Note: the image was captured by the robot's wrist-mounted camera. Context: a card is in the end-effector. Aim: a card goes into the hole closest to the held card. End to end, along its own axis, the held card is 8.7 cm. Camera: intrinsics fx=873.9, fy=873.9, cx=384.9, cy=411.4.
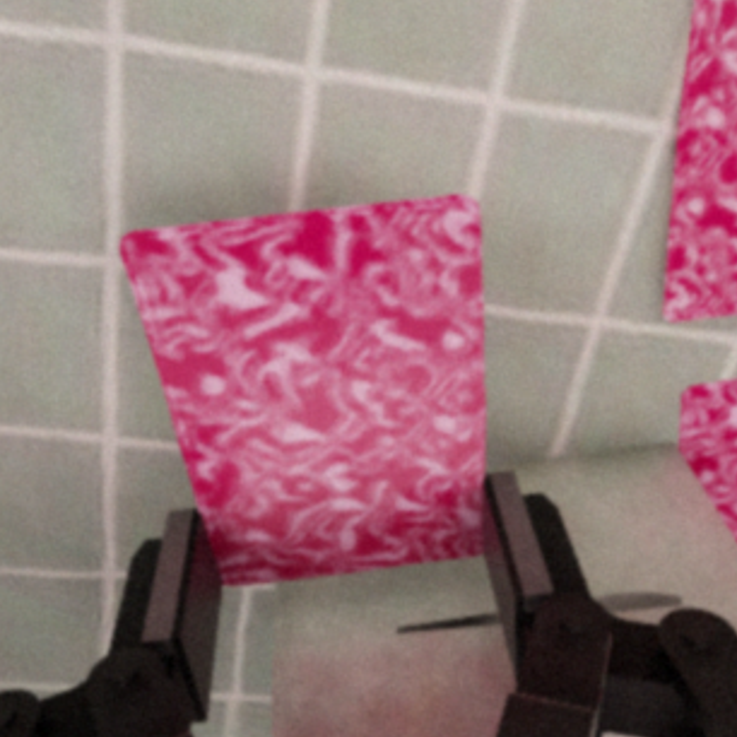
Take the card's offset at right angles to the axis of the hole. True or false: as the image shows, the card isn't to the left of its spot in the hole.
False
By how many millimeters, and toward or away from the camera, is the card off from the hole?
3.6 mm away from the camera.
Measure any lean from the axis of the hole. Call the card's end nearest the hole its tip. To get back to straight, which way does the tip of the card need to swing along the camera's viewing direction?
Toward the camera
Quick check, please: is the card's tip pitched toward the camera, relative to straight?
No
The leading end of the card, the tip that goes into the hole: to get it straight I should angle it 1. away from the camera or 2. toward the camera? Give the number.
2
